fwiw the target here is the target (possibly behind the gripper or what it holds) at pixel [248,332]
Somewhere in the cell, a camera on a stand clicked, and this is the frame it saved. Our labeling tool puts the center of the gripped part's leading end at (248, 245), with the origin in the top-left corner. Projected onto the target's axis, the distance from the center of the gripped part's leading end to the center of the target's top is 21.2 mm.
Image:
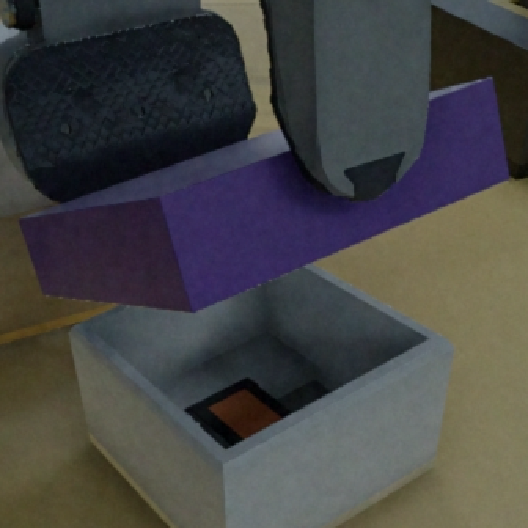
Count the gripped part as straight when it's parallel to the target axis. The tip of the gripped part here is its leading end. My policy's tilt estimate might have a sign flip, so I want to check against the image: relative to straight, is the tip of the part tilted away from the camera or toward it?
The tip is tilted toward the camera.
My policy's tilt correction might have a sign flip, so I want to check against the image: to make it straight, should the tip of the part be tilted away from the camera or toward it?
The tip should be tilted away from the camera.
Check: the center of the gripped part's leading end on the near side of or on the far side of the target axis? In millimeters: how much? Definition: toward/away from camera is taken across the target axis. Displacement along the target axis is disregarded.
0.2 mm to the near side
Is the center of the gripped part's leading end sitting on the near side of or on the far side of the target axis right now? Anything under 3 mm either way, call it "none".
none
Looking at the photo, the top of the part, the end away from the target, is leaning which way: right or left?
left
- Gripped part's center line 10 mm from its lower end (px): (235, 195)
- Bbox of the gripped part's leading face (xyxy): [43, 179, 510, 314]
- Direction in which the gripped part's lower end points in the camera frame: [0.30, 0.91, 0.28]
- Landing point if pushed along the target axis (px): (251, 332)
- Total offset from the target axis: 0.5 mm
